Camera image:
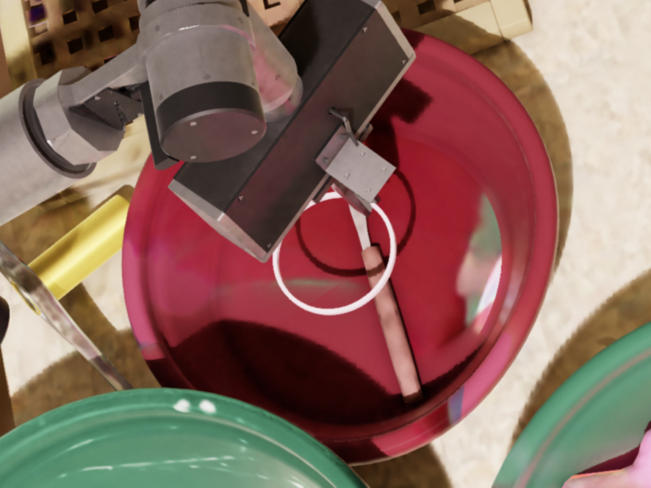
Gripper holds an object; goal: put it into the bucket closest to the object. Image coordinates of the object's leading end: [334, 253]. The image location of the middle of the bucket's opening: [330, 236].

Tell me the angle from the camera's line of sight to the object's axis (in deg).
26.2°

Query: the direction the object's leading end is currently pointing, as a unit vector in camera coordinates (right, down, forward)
[0.33, 0.34, 0.88]

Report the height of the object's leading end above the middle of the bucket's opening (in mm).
3.6 mm

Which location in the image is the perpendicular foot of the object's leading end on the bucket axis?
[329, 234]

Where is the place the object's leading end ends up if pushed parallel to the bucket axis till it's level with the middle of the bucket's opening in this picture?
[336, 255]

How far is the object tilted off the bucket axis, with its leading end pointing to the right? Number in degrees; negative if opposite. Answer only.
0.9

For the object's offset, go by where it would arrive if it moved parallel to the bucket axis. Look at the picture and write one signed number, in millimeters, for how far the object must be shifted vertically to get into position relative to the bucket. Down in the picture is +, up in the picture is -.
-14.0 mm

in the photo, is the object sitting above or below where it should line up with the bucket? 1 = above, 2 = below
2

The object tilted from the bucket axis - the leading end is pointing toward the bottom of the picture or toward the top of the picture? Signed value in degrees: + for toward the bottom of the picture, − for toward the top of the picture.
-0.6
